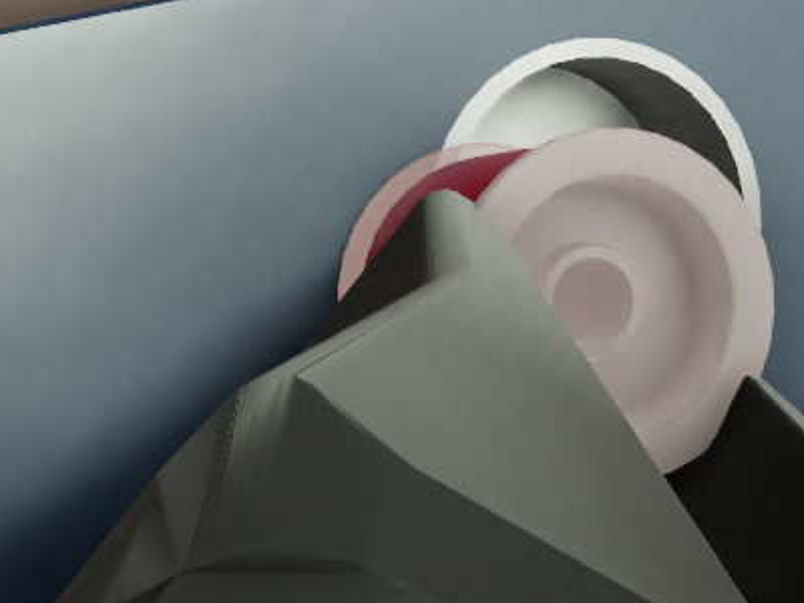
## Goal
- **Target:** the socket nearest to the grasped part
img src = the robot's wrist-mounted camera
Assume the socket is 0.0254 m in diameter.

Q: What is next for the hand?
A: Move the grasped part 7 mm up in the image and 10 mm farther from the camera. Then slide it straight in.
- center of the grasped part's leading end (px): [479, 292]
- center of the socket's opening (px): [600, 217]
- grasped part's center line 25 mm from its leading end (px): [602, 302]
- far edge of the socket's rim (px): [743, 235]
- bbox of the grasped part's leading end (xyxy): [335, 143, 617, 445]
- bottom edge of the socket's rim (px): [580, 380]
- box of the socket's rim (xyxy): [447, 57, 743, 379]
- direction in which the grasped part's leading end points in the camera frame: [-0.38, 0.15, 0.91]
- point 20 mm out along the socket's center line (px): [705, 224]
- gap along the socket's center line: 1 mm
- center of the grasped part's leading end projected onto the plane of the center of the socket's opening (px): [474, 291]
